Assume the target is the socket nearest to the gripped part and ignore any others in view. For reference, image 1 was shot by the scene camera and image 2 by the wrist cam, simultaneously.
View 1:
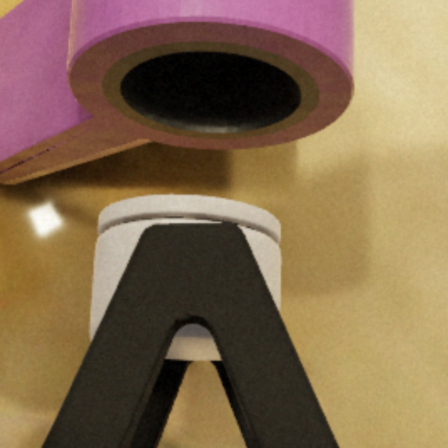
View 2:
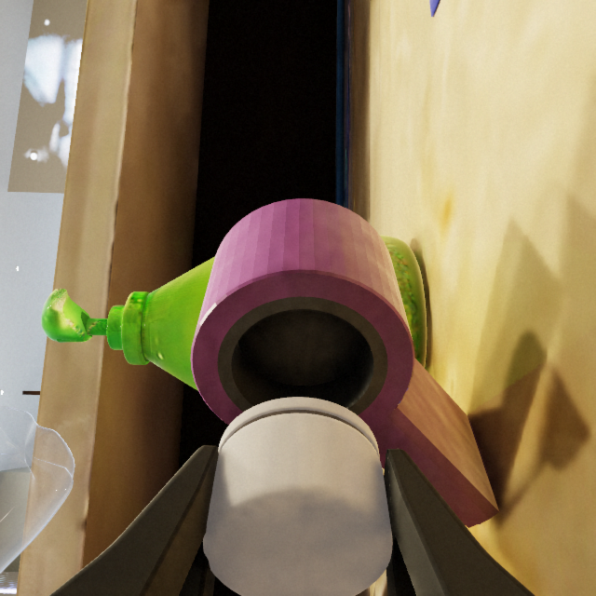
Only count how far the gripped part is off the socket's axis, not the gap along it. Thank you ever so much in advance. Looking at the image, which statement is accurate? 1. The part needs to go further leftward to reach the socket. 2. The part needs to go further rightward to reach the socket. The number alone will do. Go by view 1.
2

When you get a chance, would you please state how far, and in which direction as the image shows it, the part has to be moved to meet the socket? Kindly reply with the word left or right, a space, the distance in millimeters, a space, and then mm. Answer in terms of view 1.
right 3 mm

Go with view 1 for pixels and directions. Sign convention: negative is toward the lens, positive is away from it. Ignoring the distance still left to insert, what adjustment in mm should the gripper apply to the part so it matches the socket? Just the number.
1

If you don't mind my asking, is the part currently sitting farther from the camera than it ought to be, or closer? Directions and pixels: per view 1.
closer

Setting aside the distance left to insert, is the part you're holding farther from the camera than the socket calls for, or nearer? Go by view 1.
Nearer
